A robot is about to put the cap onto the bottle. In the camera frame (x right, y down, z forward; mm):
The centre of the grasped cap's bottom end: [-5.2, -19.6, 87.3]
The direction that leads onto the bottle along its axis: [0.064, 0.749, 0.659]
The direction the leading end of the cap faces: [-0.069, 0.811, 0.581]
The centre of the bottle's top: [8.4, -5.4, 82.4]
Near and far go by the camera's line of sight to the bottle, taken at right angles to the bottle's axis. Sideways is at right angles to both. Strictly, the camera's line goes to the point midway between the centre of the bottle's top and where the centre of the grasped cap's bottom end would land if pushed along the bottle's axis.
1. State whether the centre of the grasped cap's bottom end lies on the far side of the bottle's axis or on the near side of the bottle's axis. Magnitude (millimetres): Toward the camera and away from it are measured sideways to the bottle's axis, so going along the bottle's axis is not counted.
13.4 mm to the far side
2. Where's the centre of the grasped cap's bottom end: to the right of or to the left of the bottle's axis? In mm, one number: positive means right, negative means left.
-12.8
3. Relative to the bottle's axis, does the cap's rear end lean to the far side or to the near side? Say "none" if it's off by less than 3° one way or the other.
Far side
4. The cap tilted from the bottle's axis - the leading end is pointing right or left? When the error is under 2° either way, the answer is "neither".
Left
